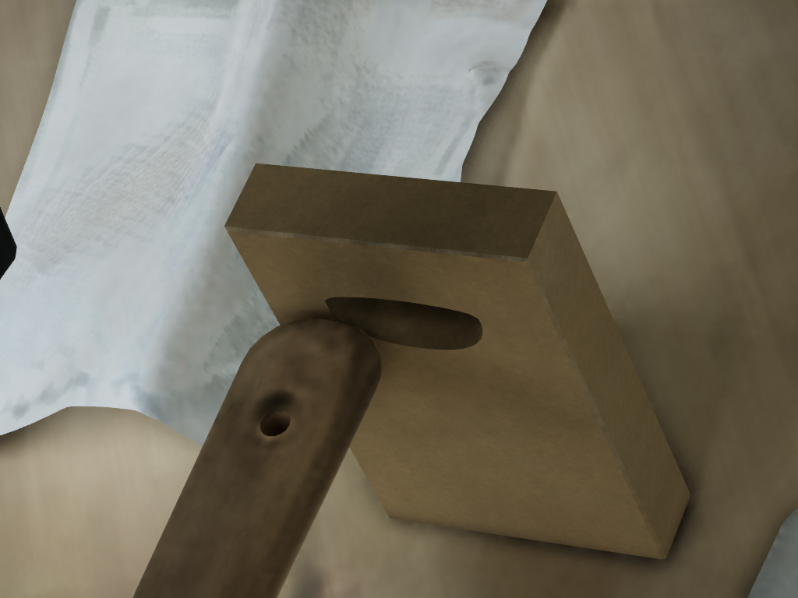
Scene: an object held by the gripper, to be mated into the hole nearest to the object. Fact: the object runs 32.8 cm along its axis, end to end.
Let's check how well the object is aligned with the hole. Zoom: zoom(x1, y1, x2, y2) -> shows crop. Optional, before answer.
zoom(90, 168, 520, 598)
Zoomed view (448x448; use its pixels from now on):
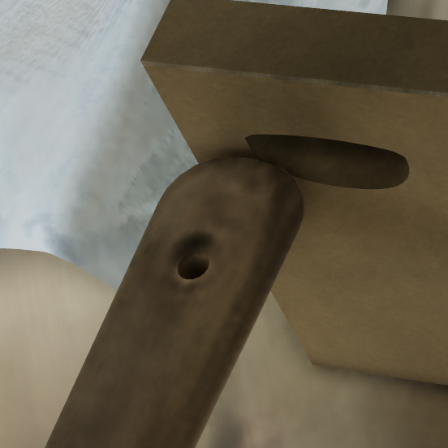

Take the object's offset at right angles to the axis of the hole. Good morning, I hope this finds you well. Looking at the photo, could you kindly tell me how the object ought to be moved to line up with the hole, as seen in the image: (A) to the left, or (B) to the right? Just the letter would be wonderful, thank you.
B

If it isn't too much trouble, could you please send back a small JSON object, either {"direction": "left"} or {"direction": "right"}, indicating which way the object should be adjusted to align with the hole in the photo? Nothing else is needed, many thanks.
{"direction": "right"}

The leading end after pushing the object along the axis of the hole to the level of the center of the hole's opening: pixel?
x=258, y=164

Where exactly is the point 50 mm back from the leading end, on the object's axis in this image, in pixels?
x=146, y=403

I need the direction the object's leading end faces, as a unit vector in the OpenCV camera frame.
[0.36, -0.78, 0.52]

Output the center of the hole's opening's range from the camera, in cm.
58.3 cm

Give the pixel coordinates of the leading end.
x=254, y=174

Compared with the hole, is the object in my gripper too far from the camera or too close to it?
It's too far from the camera.

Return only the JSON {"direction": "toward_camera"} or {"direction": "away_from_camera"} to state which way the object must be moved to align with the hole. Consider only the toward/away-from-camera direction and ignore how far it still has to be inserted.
{"direction": "toward_camera"}

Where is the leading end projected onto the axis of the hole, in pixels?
x=327, y=172

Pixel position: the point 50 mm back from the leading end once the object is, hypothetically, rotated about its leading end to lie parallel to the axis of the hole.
x=146, y=405

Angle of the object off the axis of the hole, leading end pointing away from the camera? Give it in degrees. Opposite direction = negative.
1

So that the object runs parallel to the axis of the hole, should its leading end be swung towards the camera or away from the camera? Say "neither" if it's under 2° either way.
neither

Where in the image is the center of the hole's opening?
x=331, y=162

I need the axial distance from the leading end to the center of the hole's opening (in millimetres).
2 mm

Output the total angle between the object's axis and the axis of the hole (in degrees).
1°

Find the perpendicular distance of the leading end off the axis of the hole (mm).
16 mm
